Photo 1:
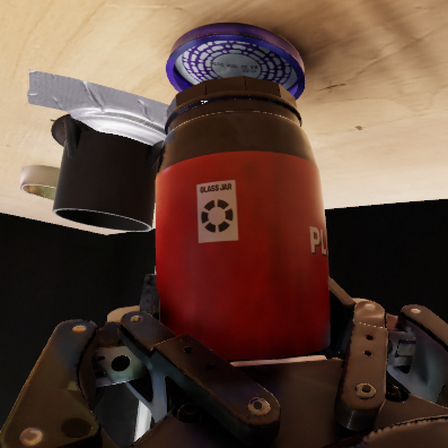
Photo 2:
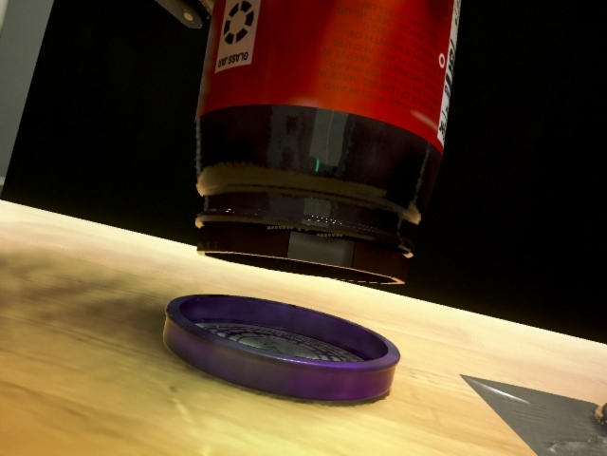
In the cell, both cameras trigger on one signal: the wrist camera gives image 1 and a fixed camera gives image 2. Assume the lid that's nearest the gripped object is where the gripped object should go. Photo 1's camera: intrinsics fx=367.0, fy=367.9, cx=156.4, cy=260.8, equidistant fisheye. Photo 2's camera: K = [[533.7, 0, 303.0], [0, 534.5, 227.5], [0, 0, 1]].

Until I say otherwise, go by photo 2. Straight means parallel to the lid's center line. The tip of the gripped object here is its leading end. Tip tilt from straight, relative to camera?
9° toward the camera.

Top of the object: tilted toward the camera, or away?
Away

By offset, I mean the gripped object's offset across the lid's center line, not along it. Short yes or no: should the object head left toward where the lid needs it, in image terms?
Yes

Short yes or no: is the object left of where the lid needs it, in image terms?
No

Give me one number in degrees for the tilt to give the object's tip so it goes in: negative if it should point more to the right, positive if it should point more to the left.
+4°

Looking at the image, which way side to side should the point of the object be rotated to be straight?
Left

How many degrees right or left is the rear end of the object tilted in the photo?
4° left.
